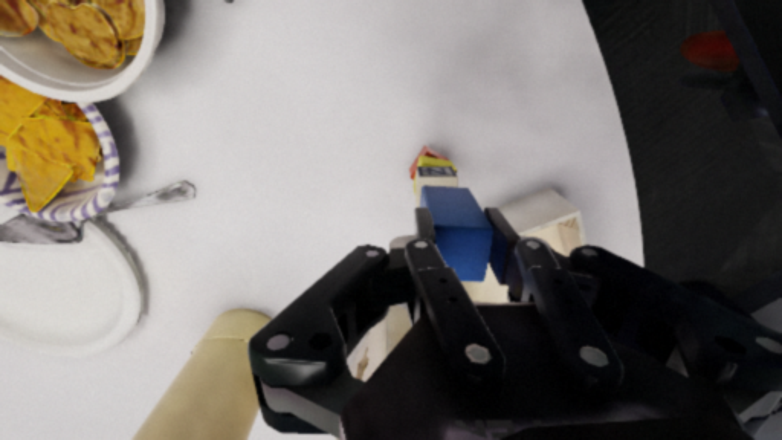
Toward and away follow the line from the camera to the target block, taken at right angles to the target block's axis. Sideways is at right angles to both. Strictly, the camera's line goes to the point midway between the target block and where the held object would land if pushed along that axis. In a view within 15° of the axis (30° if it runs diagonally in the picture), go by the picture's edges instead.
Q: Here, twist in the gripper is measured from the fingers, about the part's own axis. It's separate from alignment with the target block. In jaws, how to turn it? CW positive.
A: -4°
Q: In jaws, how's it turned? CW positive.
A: +4°
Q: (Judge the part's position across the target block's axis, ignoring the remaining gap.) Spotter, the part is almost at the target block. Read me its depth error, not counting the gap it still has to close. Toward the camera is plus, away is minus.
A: +9 mm
